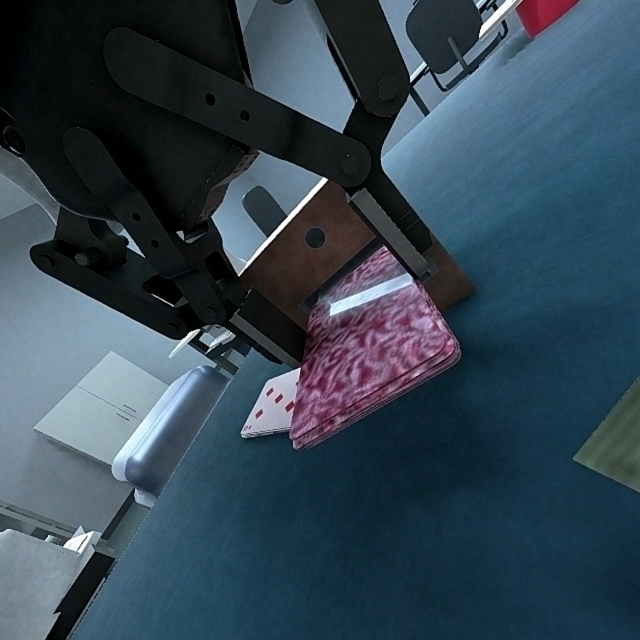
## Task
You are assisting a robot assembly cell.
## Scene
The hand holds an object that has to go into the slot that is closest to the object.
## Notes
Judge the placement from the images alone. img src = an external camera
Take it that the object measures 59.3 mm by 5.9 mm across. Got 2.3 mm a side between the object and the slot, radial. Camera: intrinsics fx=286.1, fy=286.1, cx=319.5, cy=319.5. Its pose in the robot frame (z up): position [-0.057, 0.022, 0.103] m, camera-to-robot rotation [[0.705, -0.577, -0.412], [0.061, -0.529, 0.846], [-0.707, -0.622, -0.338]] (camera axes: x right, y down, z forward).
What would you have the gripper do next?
Shift the object 2.6 mm toward the camera. Then slide it straight in.

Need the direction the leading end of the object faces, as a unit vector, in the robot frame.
[-0.01, 1.00, 0.00]

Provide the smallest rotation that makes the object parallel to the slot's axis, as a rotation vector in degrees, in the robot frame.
[0, 0, -1]

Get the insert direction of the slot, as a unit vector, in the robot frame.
[0.00, 1.00, 0.00]

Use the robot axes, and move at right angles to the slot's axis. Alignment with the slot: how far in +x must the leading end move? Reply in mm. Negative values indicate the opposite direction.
0.7
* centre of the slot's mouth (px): (349, 272)
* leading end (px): (351, 279)
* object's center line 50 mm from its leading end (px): (357, 331)
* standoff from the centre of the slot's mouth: 2.9 mm
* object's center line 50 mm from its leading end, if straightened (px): (356, 331)
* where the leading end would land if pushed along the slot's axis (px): (351, 277)
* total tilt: 1°
